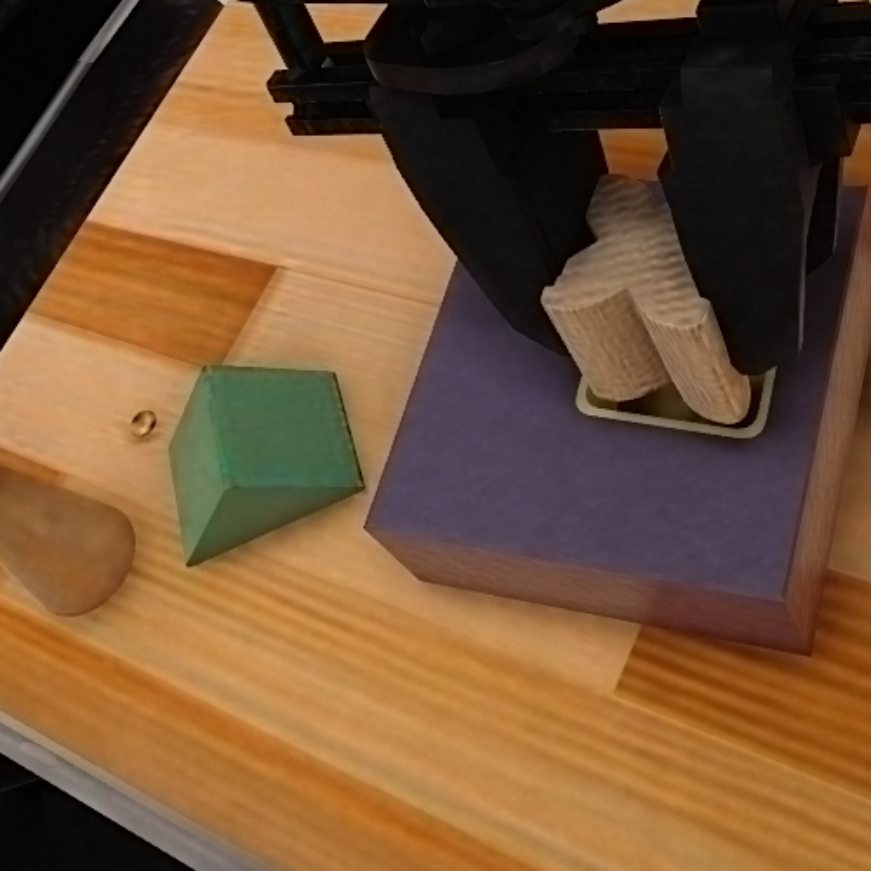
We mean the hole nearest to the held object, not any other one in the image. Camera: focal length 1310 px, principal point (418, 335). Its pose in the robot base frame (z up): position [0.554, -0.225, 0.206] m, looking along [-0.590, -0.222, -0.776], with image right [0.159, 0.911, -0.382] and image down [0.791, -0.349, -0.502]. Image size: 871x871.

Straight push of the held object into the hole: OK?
No. Swing the held object's top 5° to the near side, pivoting on its lower end. Twist it 5° counterclockwise, as seen from its top. Move the held object 6 mm to the far side. Then push it straight in.

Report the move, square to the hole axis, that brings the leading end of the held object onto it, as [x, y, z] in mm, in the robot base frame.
[-5.9, -0.9, 0.0]

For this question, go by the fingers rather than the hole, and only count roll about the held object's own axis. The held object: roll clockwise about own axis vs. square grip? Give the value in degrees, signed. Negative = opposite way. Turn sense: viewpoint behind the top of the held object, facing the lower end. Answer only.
3

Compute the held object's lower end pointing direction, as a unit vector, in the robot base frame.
[0.09, 0.01, -1.00]

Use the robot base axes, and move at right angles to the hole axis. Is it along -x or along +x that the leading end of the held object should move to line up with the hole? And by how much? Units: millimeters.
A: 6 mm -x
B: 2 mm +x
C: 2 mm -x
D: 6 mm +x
A

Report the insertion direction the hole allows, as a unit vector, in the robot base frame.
[0.00, 0.00, -1.00]
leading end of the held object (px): (688, 343)
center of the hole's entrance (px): (684, 341)
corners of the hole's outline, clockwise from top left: (622, 261), (789, 270), (754, 430), (580, 410)
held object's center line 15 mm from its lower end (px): (662, 285)
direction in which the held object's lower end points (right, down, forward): [0.41, 0.56, 0.72]
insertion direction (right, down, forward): [0.38, 0.50, 0.78]
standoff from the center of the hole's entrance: 8 mm
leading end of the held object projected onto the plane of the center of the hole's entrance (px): (700, 368)
